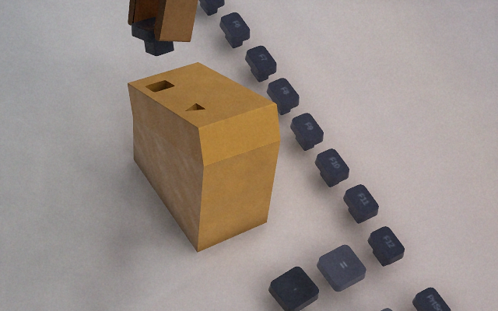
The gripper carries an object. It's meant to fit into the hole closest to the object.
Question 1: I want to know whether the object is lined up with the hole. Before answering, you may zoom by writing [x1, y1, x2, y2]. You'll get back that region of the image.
[110, 30, 210, 130]
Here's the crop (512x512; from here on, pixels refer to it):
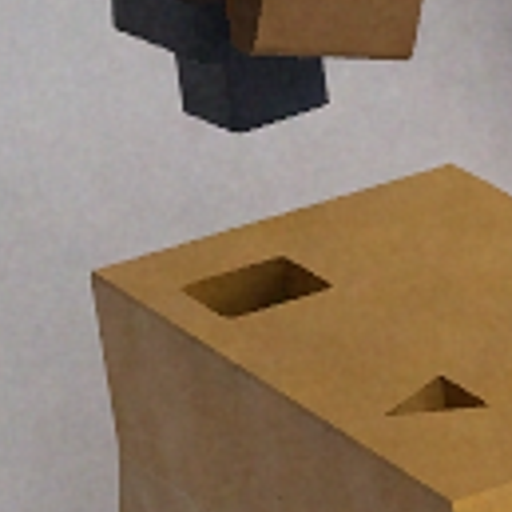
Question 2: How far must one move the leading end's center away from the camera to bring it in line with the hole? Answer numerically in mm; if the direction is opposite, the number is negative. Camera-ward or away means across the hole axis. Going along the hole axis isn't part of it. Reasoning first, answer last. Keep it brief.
Leading end at [256, 106], hole at [255, 287]
Gap along the axis ≈ 17.3 mm
Pushed straight in, it lands at [287, 317]
Its miss has a component of 34.7 px nearer to the camera
Scale that way ≈ 4.57 px/mm
Offset = 34.7 / 4.57 = 7.6 mm
Answer: 7.6
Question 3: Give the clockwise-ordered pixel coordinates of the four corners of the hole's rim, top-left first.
[175, 287], [283, 255], [336, 286], [227, 320]
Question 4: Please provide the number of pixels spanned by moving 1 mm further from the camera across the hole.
4.5
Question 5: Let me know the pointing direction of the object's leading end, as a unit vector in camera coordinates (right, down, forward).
[0.10, 0.90, 0.42]
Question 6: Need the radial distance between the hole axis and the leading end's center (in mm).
7.9
